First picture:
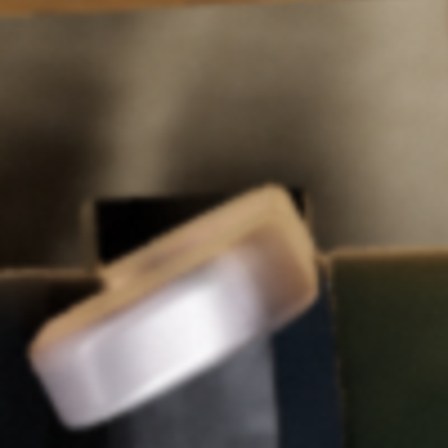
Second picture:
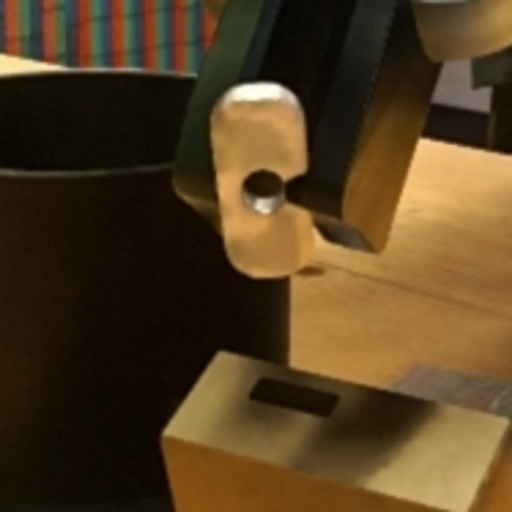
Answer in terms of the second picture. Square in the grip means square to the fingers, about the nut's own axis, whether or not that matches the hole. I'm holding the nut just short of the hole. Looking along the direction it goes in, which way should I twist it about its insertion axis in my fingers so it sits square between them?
Clockwise
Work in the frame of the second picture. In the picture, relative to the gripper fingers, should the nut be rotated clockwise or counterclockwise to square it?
It should be rotated clockwise.
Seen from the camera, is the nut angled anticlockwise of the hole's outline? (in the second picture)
Yes
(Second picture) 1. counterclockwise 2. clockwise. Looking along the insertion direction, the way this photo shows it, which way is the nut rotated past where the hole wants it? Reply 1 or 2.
1
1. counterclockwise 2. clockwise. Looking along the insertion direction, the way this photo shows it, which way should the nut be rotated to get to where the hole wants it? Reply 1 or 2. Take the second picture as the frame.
2
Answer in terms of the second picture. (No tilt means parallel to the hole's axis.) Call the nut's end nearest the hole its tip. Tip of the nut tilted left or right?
Left
